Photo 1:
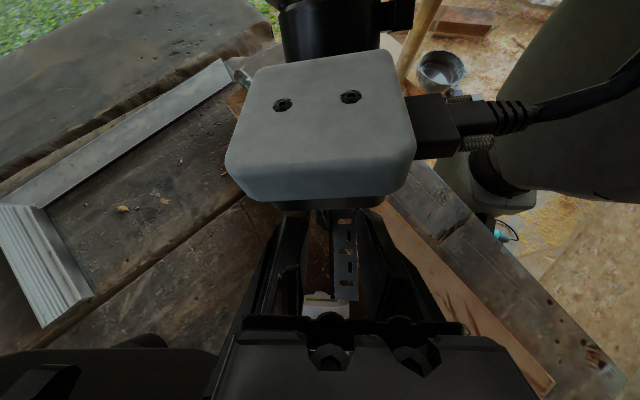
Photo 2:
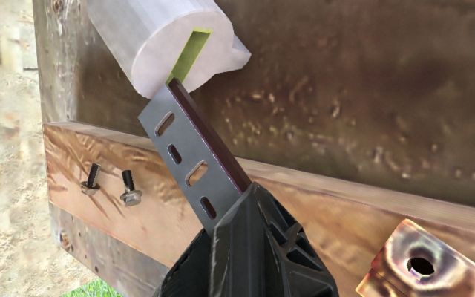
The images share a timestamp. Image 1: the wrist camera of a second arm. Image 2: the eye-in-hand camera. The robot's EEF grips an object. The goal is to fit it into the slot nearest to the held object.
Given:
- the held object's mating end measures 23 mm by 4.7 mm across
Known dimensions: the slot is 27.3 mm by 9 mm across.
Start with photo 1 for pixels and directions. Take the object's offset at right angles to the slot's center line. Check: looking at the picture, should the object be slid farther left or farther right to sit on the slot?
Farther left
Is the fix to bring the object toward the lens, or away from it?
Away from the lens, 5 mm.
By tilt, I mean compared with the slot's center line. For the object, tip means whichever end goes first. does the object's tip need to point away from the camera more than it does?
no
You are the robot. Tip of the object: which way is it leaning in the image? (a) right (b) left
a
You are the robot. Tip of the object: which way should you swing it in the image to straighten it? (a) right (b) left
b
